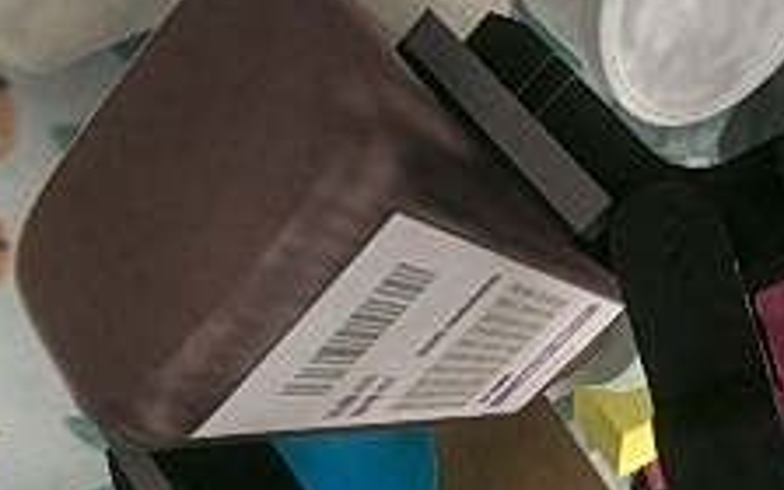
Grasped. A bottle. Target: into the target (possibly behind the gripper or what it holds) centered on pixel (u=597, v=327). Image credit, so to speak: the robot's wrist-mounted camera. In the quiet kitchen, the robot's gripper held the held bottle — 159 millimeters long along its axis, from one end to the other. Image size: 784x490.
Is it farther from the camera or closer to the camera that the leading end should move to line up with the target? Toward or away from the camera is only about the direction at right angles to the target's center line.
Closer
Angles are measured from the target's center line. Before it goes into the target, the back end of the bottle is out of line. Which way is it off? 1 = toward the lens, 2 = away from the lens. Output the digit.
1
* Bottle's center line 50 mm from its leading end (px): (516, 298)
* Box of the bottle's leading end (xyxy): [528, 268, 624, 368]
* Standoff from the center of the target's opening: 8.7 mm
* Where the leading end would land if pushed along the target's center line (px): (590, 323)
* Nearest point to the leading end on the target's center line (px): (582, 323)
